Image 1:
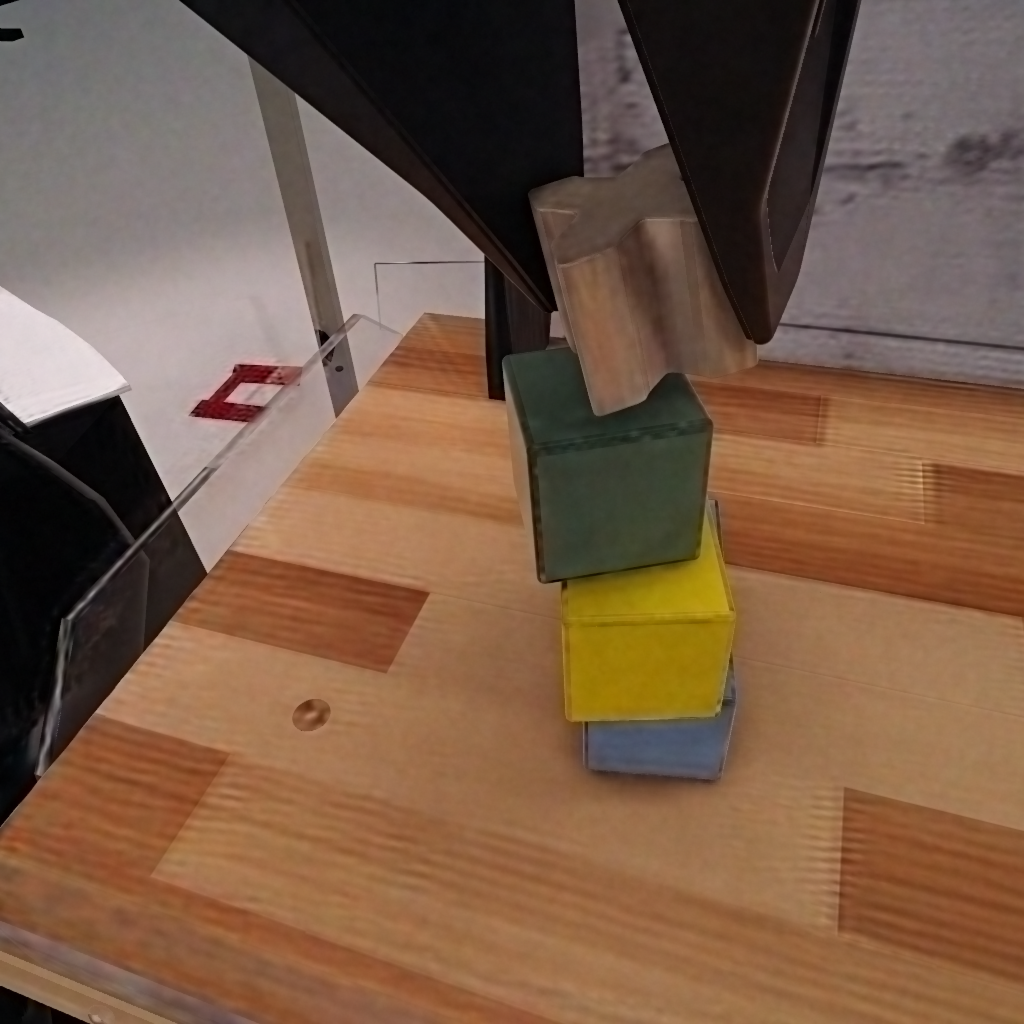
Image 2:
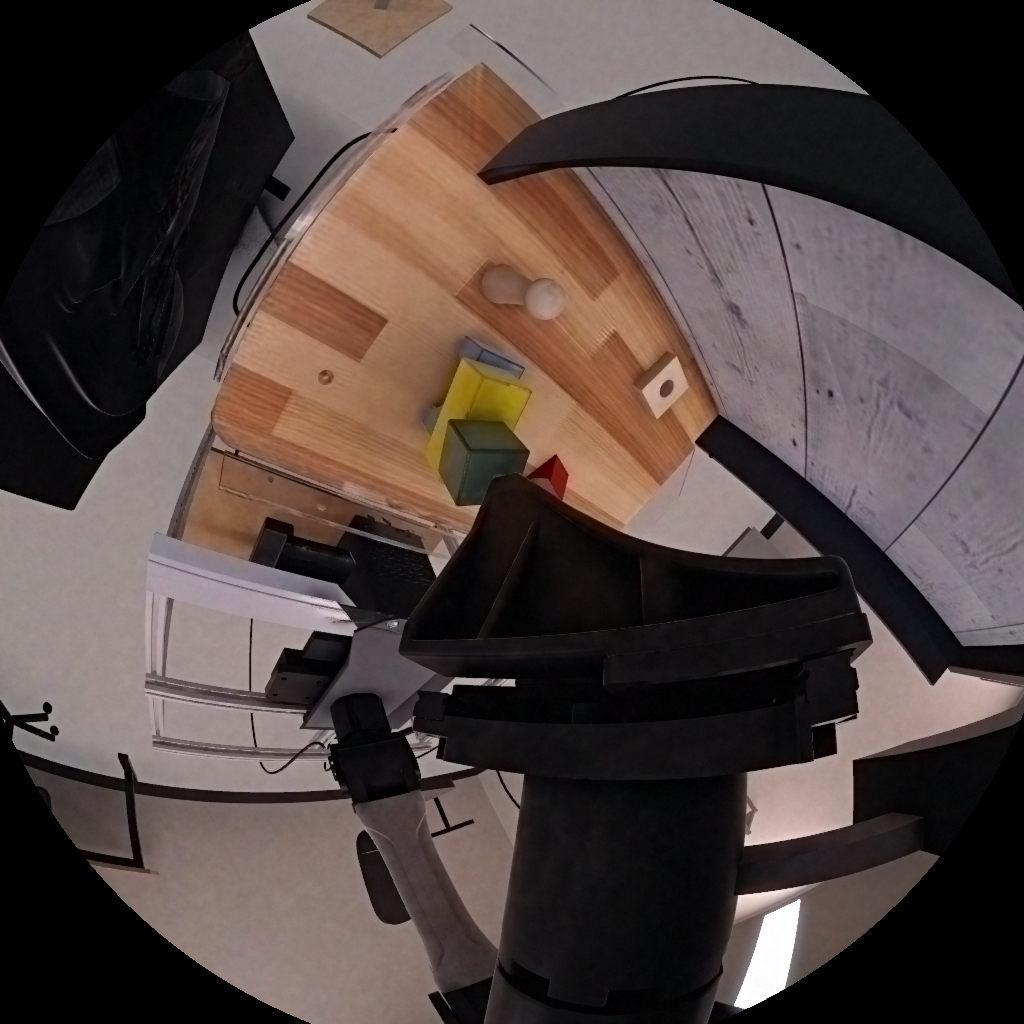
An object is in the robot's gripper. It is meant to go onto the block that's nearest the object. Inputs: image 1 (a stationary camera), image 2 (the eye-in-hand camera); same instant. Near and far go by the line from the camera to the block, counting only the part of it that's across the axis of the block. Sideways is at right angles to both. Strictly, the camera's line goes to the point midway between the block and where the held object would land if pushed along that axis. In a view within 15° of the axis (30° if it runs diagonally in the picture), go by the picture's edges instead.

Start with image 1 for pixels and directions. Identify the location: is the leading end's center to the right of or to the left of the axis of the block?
Right

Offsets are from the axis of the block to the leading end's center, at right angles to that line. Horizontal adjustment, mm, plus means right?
-8.4 mm

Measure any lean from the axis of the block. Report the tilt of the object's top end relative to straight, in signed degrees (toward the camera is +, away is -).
+5°

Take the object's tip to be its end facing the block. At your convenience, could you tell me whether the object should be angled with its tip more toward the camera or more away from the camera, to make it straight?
Toward

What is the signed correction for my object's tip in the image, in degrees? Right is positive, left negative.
-11°

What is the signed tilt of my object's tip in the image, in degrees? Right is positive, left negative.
11°

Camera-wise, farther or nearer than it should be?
Nearer

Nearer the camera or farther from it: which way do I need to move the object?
Farther from it.
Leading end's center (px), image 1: [655, 348]
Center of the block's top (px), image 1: [601, 384]
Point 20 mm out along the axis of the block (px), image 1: [602, 269]
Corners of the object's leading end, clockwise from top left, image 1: [562, 334], [708, 285], [764, 365], [596, 419]
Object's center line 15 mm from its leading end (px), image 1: [640, 262]
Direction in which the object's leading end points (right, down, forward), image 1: [0.26, 0.68, 0.69]
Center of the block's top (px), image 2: [493, 479]
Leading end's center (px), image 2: [514, 497]
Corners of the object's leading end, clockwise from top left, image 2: [493, 472], [548, 478], [532, 519], [480, 517]
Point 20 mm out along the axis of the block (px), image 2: [513, 508]
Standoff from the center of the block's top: 8.1 mm
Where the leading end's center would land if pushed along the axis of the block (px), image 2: [506, 487]
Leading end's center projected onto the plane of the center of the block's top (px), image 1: [653, 392]
